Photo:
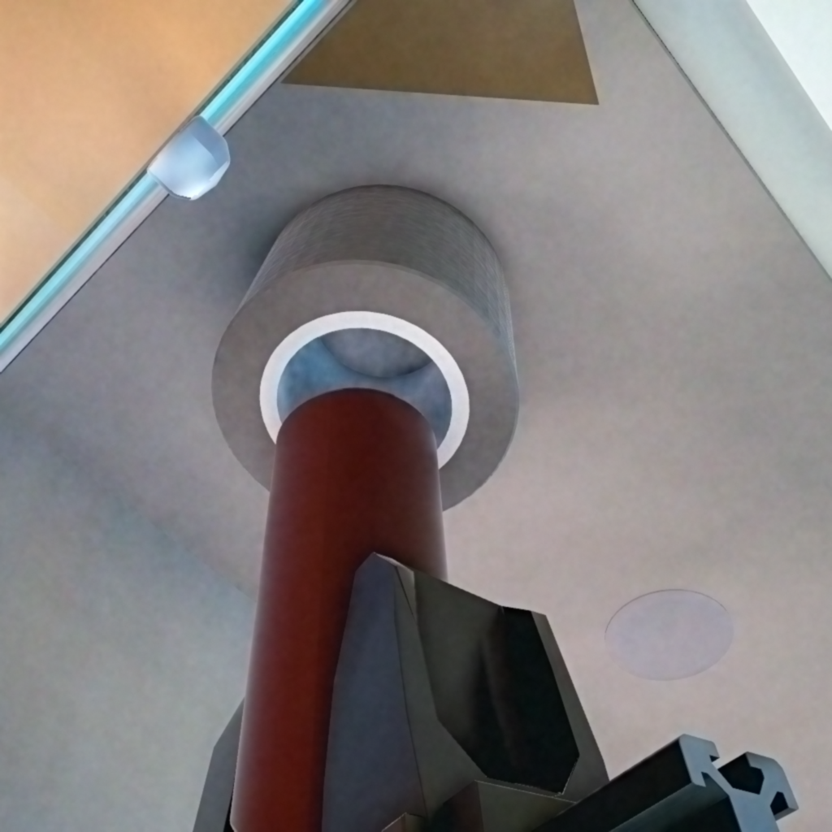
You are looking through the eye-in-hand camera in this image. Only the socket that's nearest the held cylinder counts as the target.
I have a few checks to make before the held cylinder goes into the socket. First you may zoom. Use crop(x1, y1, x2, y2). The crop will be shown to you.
crop(150, 250, 540, 640)
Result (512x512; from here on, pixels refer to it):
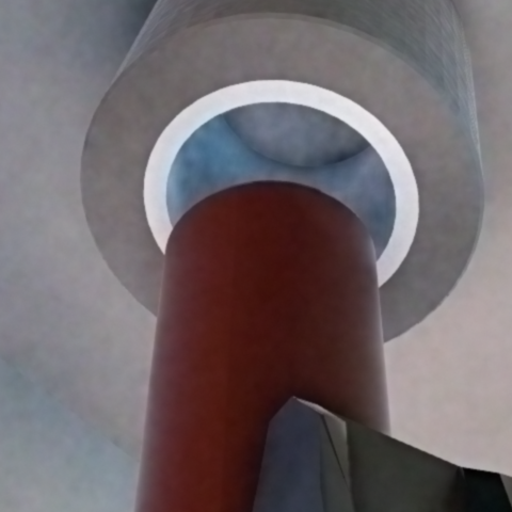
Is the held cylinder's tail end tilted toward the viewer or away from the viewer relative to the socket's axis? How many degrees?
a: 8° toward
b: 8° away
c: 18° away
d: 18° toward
b
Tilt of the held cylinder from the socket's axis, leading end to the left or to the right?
Left
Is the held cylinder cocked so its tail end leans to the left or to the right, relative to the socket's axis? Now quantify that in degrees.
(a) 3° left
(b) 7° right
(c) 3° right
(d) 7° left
b
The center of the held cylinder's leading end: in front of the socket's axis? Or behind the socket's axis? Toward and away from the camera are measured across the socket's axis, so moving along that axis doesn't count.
Behind
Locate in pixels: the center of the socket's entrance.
(280,206)
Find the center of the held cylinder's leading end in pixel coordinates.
(270,259)
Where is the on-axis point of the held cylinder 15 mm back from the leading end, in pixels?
(269,345)
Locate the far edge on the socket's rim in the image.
(262,298)
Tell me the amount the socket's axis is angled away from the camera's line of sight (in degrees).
32°
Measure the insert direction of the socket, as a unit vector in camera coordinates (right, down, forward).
[0.05, -0.52, 0.85]
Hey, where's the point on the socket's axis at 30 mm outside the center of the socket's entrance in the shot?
(252,347)
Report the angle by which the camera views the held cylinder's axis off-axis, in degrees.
43°
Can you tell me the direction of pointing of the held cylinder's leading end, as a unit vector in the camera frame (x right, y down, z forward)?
[-0.04, -0.65, 0.76]
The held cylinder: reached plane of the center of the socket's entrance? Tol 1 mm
No
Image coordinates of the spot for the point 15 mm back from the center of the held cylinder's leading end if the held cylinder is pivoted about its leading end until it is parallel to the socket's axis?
(256,329)
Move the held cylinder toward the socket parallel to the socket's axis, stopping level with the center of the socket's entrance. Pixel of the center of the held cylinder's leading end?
(276,230)
